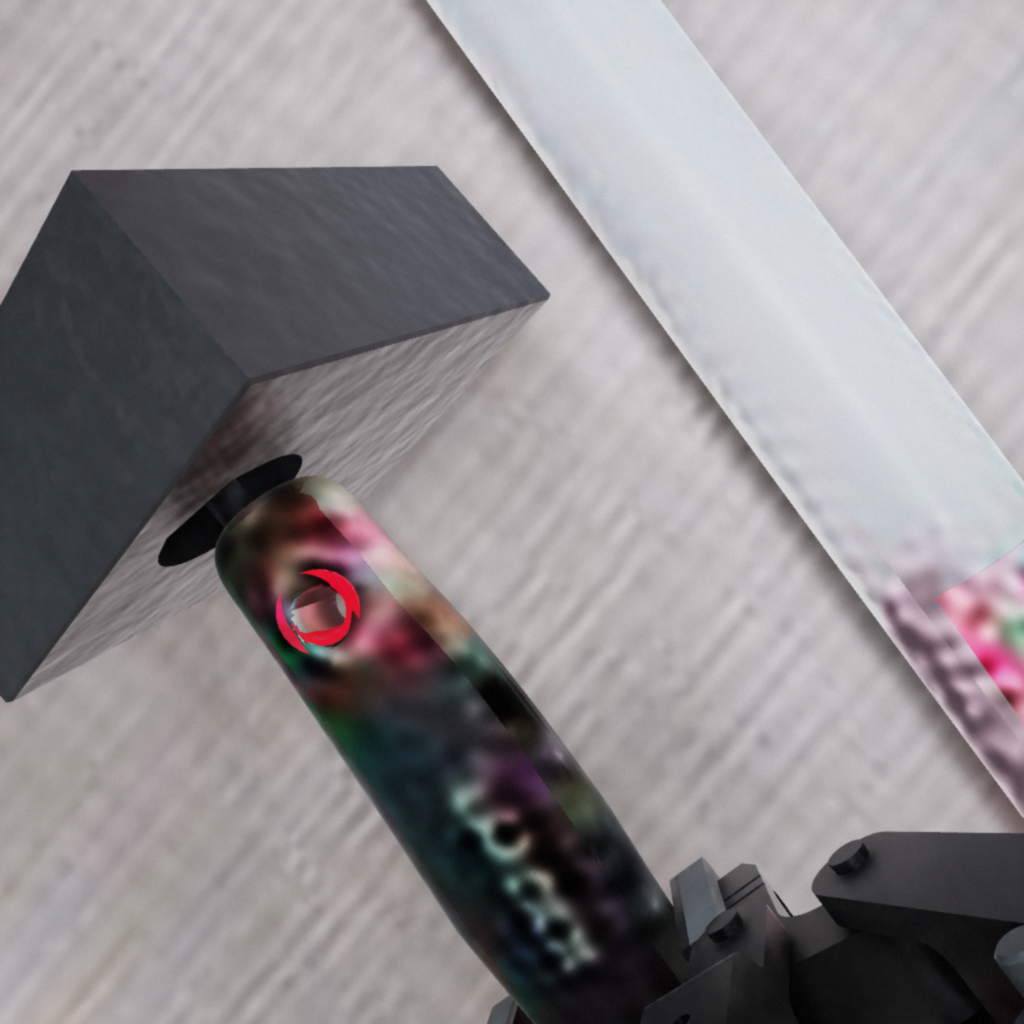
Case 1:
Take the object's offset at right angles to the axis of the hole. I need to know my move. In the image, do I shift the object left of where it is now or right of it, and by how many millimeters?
Left of it, 3.6 mm

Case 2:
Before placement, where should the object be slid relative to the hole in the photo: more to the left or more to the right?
It should be slid more to the left.

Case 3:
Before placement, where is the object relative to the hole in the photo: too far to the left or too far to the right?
It's too far to the right.

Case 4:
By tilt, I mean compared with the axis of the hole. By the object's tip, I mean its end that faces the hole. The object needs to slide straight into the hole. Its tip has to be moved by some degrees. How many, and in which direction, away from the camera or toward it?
3.3 degrees, away from the camera.
